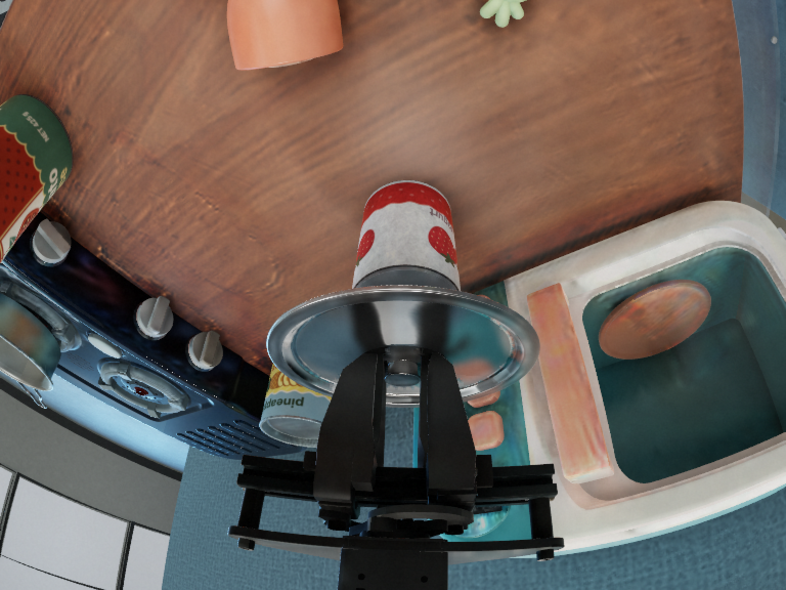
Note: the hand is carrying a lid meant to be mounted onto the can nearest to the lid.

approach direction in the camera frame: [0.04, -0.76, 0.64]
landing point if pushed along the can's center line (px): (404, 308)
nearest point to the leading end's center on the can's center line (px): (404, 356)
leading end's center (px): (403, 356)
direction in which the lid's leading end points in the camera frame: [0.03, -0.83, 0.56]
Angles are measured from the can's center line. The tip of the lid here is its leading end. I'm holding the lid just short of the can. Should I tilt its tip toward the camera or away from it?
Away from the camera.
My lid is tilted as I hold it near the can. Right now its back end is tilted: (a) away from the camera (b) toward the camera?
a
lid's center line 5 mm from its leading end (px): (402, 369)
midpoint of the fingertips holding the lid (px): (402, 372)
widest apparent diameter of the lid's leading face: 230 px
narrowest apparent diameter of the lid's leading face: 103 px
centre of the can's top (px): (406, 308)
